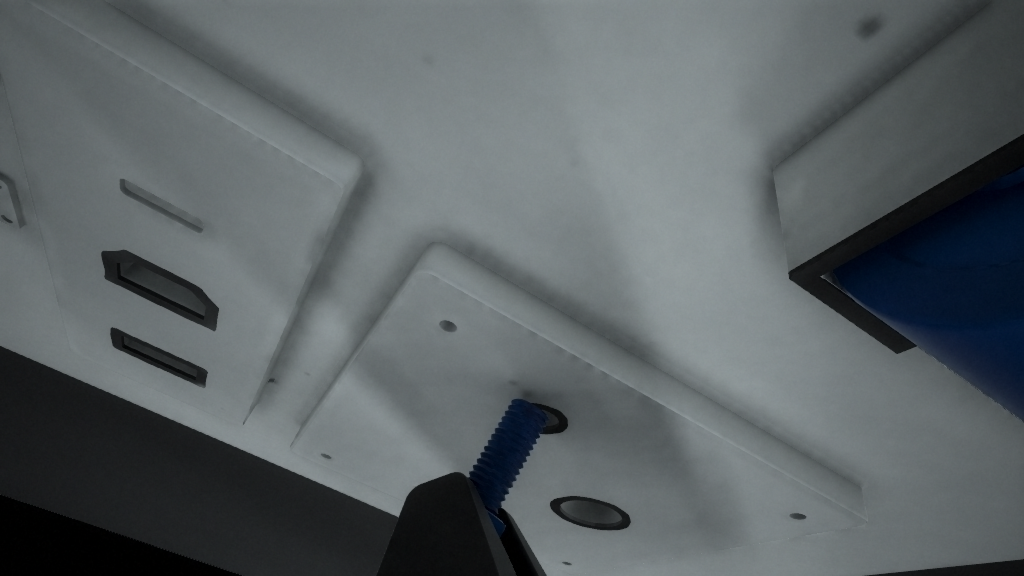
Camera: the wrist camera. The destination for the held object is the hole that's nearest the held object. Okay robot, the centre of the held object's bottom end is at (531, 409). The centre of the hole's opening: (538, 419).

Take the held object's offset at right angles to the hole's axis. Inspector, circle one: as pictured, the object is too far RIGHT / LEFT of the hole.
Left
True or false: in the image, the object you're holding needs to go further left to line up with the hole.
False
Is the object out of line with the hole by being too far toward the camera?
Yes
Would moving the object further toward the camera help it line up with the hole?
No
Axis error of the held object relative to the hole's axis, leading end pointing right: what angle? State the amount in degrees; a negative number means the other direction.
17
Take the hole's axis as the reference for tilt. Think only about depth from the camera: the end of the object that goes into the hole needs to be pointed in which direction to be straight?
Away from the camera
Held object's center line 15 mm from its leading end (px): (490, 478)
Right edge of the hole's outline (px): (558, 424)
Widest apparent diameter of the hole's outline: 41 px
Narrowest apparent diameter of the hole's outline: 20 px
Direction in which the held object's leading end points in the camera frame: [0.51, -0.75, 0.42]
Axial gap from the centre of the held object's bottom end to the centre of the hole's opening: 3 mm
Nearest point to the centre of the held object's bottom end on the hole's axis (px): (535, 433)
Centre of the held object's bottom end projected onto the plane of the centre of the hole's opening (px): (534, 394)
